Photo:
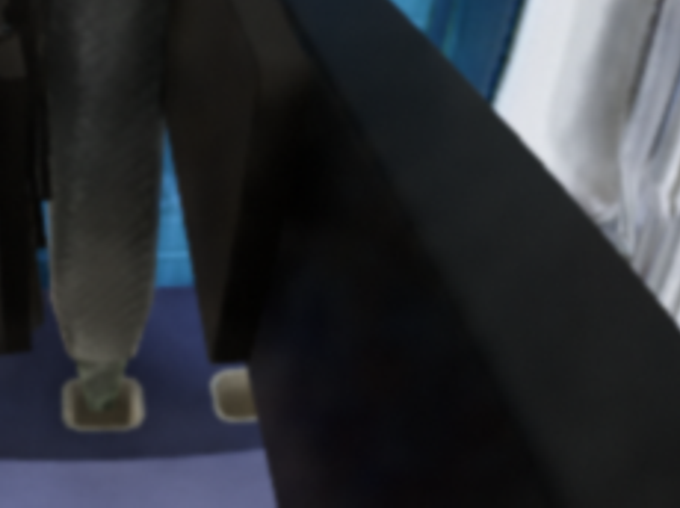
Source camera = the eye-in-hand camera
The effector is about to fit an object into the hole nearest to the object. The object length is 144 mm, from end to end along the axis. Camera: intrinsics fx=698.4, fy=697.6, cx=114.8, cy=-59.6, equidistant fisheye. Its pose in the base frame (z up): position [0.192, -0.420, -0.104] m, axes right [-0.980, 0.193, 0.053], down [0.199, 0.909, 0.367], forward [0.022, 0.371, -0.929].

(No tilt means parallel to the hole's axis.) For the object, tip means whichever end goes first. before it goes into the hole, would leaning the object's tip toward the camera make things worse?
yes
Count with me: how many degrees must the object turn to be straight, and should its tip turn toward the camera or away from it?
7 degrees, away from the camera.
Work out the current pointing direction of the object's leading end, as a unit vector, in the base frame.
[0.21, 0.97, 0.12]
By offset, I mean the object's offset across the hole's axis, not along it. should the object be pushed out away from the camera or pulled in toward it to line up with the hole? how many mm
pushed out away from the camera, 4.5 mm
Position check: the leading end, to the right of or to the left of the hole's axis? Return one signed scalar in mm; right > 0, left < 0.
-0.3
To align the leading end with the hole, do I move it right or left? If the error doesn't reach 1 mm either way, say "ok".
ok
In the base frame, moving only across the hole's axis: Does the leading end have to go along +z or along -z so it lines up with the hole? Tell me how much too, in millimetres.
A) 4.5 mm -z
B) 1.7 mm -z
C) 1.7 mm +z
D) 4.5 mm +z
A
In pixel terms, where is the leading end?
(100, 409)
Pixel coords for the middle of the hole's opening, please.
(102, 403)
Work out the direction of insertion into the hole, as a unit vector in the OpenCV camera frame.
[-0.01, 0.93, 0.37]
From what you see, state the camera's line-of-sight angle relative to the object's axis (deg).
37 deg
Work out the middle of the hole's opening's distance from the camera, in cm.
12.8 cm
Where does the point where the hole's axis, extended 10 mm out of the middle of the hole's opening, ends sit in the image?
(102, 373)
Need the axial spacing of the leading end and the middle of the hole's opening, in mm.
5.4 mm
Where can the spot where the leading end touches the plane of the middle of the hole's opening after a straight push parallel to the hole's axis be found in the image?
(100, 424)
